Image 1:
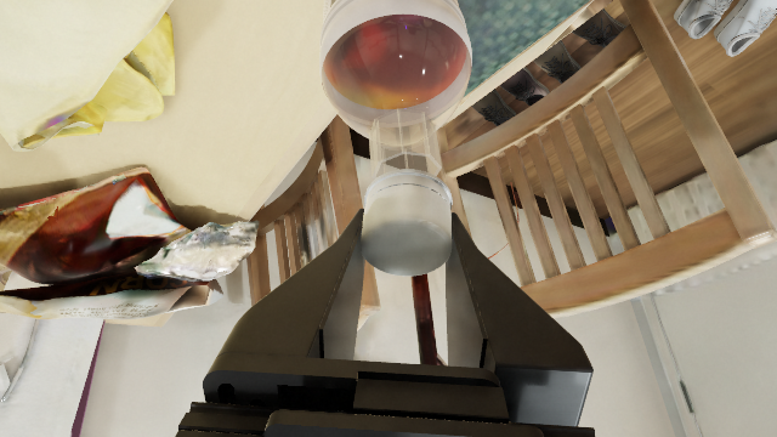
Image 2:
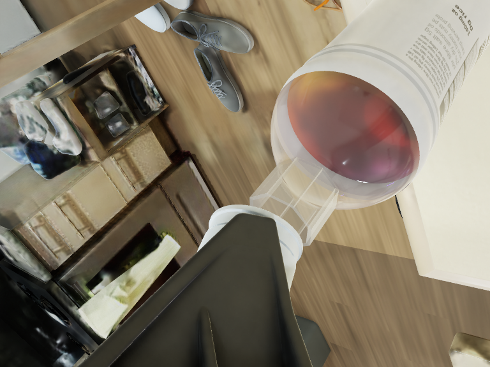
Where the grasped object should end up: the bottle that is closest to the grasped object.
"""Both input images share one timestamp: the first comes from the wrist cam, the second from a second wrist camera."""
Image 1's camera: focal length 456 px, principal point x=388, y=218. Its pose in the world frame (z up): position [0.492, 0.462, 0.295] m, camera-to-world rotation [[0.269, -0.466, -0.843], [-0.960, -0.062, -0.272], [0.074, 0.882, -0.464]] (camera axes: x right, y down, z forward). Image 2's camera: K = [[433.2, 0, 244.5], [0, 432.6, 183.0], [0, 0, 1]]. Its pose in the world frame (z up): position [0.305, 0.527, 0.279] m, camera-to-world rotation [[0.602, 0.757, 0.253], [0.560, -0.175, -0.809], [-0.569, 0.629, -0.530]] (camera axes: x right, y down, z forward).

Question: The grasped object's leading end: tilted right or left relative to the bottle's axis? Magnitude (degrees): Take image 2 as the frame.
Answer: left, 15.4°
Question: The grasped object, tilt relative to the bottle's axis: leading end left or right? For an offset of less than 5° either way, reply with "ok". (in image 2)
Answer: left
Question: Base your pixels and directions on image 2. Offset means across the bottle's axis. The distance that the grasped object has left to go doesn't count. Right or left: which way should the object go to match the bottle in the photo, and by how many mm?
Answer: Right, 3 mm
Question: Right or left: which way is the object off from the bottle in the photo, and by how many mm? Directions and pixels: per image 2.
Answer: Left, 3 mm
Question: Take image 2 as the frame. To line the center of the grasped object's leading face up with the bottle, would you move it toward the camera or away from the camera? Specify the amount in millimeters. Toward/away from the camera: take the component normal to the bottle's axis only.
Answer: away, 1 mm
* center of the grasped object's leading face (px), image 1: x=408, y=201
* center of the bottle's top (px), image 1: x=406, y=172
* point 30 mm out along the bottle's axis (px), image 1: x=415, y=246
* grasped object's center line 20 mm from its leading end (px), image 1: x=406, y=243
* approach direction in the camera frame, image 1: [-0.07, -0.88, 0.46]
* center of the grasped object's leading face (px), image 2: x=255, y=235
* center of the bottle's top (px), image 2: x=278, y=221
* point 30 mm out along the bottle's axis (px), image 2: x=227, y=287
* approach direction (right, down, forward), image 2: [0.57, -0.63, 0.53]
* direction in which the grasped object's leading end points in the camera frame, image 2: [0.32, -0.73, 0.61]
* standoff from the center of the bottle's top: 10 mm
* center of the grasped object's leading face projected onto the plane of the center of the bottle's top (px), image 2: x=272, y=214
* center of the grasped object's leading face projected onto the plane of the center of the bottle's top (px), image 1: x=405, y=177
